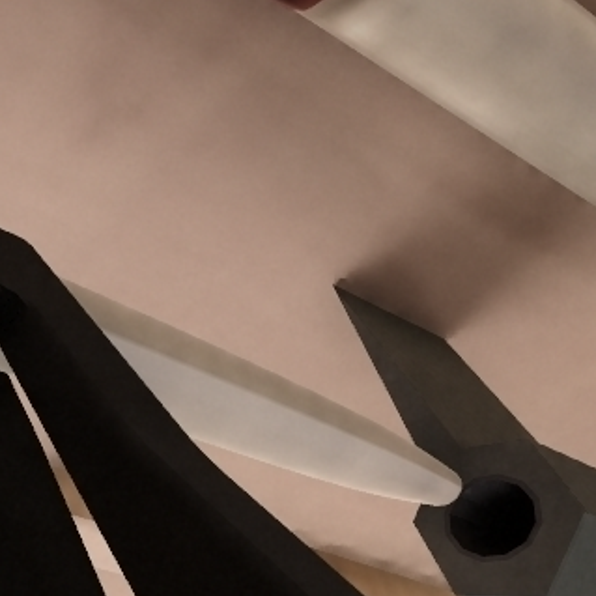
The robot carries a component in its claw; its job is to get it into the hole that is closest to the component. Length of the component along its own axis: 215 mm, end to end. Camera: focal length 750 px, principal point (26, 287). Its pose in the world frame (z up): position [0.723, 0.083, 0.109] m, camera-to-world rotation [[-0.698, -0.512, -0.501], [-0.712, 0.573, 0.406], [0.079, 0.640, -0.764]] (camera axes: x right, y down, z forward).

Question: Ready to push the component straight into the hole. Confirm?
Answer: No. Tilt the component's back end 3 degrees further from the camera, pivoting on its leading end. Move the component 1.8 mm toward the bottom of the picture and 7.0 mm nearer to the camera. Then slide it straight in.
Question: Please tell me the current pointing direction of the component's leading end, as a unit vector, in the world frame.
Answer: [-0.98, -0.22, -0.04]
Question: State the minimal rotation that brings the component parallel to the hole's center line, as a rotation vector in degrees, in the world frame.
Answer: [-1, 2, 3]
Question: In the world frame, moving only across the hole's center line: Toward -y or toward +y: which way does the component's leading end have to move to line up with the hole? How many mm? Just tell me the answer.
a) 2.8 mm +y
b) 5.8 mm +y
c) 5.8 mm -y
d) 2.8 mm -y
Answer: d
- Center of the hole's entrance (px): (490, 517)
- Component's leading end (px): (445, 489)
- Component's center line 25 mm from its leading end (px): (352, 452)
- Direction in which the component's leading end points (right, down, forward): [0.83, 0.35, 0.43]
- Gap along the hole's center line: 2.9 mm
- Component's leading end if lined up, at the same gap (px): (479, 513)
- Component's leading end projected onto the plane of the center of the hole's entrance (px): (456, 493)
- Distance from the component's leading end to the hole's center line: 7.2 mm
